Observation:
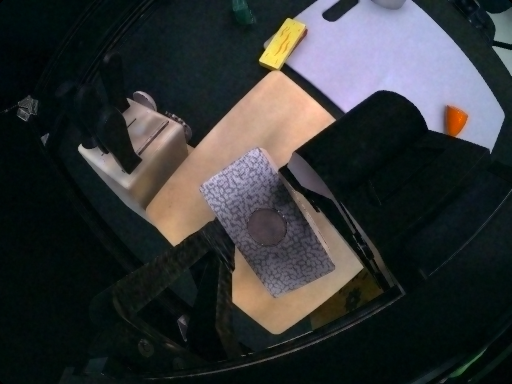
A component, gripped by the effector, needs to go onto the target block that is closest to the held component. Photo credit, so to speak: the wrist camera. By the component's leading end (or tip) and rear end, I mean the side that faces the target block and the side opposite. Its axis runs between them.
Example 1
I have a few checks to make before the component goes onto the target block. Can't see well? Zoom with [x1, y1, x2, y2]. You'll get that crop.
[160, 120, 400, 360]
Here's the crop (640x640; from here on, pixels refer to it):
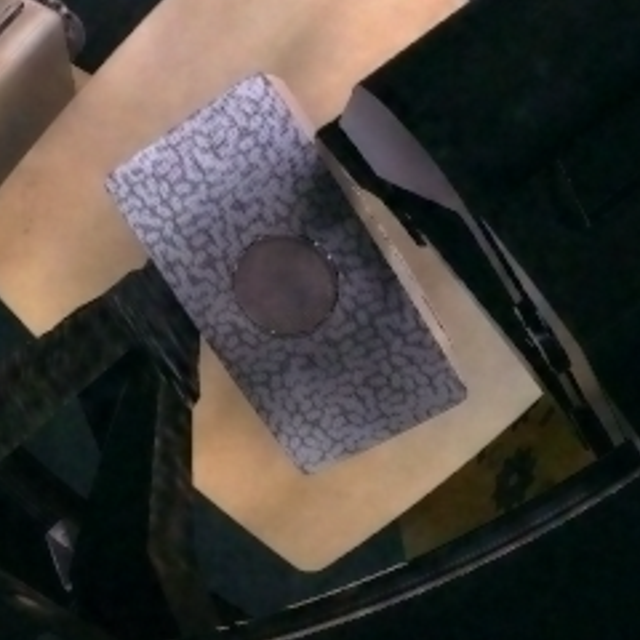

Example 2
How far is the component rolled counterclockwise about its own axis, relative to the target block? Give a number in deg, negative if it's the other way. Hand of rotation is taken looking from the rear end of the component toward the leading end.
-1

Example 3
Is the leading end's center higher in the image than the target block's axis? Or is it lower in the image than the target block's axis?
Higher

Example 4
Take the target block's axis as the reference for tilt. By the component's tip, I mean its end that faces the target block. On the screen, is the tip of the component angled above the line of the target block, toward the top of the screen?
Yes

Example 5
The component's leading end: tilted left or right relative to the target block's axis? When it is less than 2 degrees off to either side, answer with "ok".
Right

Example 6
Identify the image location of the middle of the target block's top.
[307, 269]

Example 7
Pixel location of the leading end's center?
[299, 262]

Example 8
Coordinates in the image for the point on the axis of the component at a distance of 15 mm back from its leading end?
[290, 284]

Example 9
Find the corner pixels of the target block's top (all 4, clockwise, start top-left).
[146, 180], [286, 82], [461, 351], [323, 433]

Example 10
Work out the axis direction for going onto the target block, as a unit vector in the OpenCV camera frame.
[0.11, -0.09, 0.99]

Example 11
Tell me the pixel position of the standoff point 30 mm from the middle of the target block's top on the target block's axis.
[303, 307]

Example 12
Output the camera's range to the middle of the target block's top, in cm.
12.8 cm

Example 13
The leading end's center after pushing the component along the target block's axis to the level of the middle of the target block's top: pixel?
[300, 257]

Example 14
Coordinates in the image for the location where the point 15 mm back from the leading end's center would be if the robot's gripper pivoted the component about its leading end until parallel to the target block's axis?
[297, 279]
